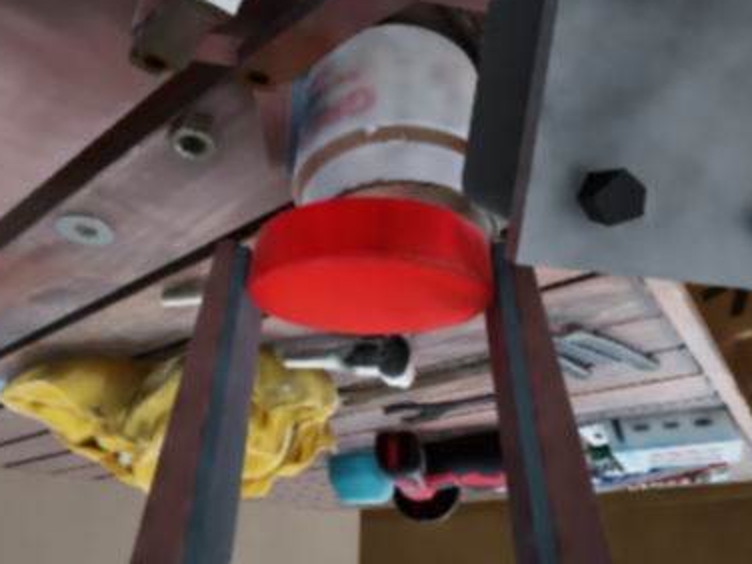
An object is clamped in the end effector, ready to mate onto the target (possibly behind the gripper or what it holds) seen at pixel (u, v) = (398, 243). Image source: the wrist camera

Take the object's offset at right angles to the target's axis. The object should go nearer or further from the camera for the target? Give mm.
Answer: Further, 4.7 mm.
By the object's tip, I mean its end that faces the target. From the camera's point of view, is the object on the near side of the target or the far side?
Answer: The near side.
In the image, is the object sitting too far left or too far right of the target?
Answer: Left
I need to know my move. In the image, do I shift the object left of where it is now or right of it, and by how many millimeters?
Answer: Right of it, 7.1 mm
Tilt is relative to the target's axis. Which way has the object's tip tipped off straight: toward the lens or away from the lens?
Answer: Toward the lens, by 7°.
